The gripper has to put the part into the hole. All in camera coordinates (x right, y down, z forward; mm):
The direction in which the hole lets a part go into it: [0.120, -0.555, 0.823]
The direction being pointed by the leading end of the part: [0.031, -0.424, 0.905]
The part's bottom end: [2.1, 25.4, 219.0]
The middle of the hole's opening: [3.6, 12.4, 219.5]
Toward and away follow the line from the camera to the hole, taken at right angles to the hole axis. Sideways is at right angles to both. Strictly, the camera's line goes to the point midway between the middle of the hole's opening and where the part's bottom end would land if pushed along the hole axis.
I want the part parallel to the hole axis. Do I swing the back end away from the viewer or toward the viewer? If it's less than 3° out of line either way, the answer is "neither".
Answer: away

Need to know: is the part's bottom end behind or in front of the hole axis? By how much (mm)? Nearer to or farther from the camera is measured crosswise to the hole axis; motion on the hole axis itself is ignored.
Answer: behind, 10 mm

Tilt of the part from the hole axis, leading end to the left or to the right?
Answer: left
